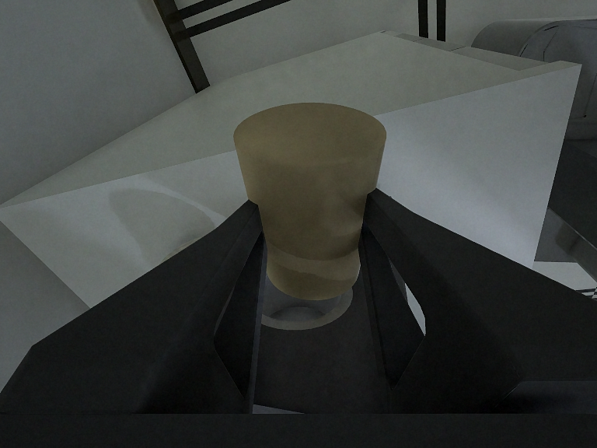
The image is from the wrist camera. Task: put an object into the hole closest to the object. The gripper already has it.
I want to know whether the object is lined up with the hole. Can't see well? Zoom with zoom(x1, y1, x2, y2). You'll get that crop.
zoom(110, 90, 410, 390)
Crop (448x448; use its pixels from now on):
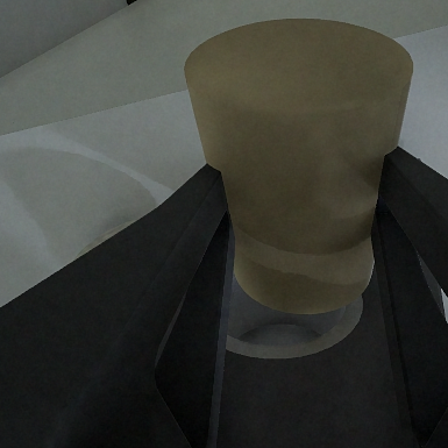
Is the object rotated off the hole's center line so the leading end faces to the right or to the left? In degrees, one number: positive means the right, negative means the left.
0
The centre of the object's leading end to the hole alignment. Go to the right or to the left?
left
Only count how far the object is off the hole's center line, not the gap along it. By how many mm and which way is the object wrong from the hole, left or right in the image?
9.0 mm right
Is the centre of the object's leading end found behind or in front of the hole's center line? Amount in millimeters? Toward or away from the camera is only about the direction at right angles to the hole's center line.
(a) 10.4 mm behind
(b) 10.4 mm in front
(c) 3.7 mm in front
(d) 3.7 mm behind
d
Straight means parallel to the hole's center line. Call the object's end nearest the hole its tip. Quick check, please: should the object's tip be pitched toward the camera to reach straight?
Yes
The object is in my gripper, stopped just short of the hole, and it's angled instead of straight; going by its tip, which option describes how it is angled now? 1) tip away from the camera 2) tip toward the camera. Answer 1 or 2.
1
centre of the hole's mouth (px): [275, 298]
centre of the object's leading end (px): [302, 266]
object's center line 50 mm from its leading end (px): [300, 144]
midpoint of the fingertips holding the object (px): [300, 165]
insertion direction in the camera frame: [0.05, 0.81, 0.58]
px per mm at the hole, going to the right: 3.1
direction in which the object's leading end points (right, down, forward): [0.04, 0.67, 0.75]
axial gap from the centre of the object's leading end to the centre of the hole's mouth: 9.9 mm
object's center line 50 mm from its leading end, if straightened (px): [297, 118]
